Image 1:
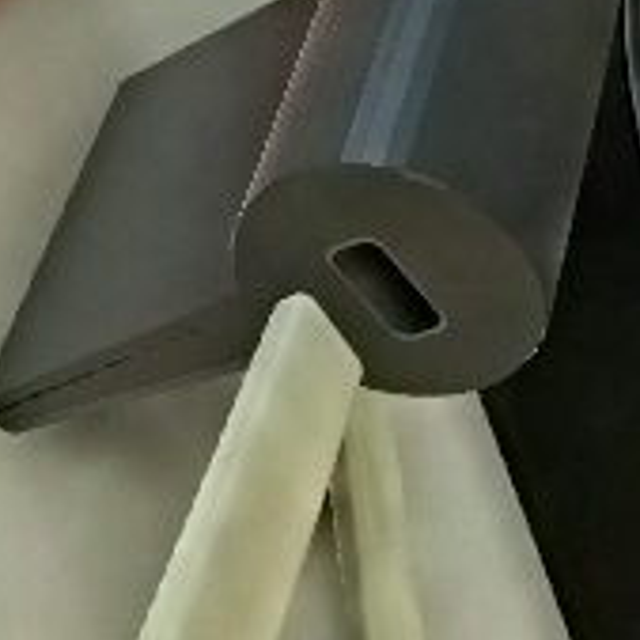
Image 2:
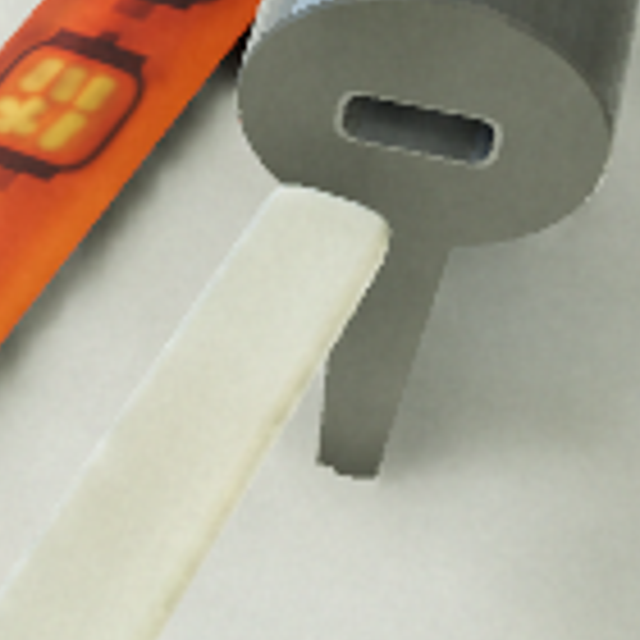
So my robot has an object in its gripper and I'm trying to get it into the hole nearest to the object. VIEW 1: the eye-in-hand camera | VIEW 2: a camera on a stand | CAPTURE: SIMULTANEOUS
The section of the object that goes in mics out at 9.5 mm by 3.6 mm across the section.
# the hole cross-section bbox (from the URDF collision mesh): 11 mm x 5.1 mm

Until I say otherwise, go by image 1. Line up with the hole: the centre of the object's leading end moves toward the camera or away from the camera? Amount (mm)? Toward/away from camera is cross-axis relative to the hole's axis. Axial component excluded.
away, 1.8 mm
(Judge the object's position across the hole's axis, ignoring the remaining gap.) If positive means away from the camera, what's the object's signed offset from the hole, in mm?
-1.8 mm
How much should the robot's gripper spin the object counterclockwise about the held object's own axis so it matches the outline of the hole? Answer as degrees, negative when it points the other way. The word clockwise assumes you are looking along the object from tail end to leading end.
-0.7
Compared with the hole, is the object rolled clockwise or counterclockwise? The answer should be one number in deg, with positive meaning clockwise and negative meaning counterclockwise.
-0.7
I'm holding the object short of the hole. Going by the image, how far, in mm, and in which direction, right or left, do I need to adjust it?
4.0 mm, right
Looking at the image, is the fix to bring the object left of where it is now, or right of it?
The fix is to bring it right.
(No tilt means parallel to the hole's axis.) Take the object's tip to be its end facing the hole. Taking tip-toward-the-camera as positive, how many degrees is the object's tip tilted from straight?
-15.3 degrees
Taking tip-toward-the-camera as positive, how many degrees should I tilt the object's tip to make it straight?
15.3 degrees
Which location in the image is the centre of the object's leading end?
(322, 329)
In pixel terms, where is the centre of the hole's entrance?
(386, 289)
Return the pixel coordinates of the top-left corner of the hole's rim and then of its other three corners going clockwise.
(325, 254), (373, 238), (447, 324), (399, 338)
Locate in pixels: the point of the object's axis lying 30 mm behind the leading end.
(240, 557)
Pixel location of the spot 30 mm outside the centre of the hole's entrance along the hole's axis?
(299, 571)
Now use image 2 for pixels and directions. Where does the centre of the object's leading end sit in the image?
(337, 208)
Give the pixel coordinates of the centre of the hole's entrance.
(417, 129)
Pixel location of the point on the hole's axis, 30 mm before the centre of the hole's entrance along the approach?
(335, 455)
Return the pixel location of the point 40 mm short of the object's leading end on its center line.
(106, 571)
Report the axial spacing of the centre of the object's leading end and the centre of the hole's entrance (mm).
8.0 mm
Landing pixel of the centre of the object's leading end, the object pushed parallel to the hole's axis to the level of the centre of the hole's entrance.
(358, 129)
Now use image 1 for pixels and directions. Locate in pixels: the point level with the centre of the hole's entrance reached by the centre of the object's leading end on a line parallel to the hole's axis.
(345, 261)
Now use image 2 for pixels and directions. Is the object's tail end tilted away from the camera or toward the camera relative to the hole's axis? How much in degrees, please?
toward, 10.7 degrees
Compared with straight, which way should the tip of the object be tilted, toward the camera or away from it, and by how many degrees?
Toward the camera, 10.7°
